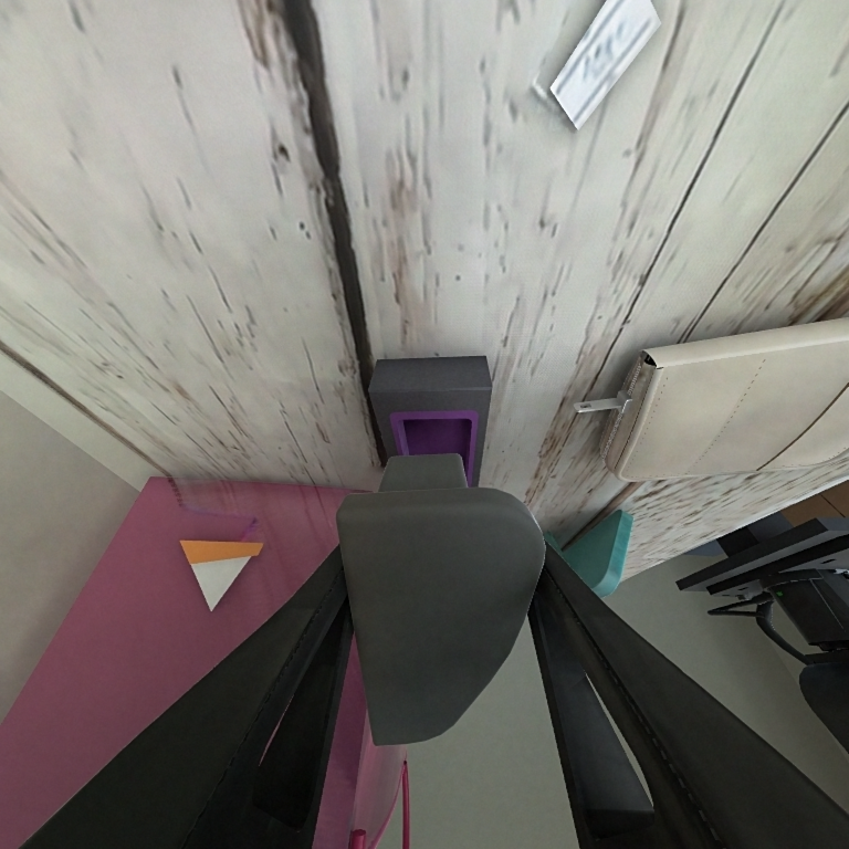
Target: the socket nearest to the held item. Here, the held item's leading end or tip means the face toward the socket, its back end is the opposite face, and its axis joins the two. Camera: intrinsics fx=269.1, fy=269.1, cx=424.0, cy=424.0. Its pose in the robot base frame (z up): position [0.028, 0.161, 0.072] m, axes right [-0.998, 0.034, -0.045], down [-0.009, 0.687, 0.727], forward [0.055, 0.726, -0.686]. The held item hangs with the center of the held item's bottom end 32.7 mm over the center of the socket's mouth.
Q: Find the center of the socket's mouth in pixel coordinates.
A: (436, 461)
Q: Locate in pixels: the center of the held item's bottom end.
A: (428, 513)
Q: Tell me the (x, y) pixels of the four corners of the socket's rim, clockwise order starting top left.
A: (395, 419), (472, 418), (466, 492), (411, 492)
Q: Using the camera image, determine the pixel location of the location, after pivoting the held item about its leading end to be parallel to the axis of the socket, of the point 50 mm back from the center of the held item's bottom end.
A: (424, 635)
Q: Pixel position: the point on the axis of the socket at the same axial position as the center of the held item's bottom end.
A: (435, 513)
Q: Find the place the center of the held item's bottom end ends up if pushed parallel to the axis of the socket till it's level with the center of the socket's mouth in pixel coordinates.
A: (430, 461)
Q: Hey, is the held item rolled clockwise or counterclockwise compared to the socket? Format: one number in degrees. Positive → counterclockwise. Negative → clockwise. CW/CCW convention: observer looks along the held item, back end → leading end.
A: 1
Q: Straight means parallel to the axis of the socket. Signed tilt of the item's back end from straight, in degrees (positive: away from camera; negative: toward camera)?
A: -26°
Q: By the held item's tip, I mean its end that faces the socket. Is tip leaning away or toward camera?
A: away
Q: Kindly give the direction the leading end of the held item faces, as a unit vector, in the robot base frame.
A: [0.02, 0.44, -0.90]
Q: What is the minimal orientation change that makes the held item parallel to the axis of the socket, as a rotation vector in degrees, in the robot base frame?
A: [-26, 1, 0]
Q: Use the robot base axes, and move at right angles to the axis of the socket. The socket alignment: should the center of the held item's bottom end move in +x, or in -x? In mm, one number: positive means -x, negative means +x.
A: 3.5
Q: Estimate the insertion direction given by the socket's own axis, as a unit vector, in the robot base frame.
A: [0.00, 0.00, -1.00]
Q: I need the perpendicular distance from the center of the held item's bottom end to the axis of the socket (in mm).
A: 3.5 mm
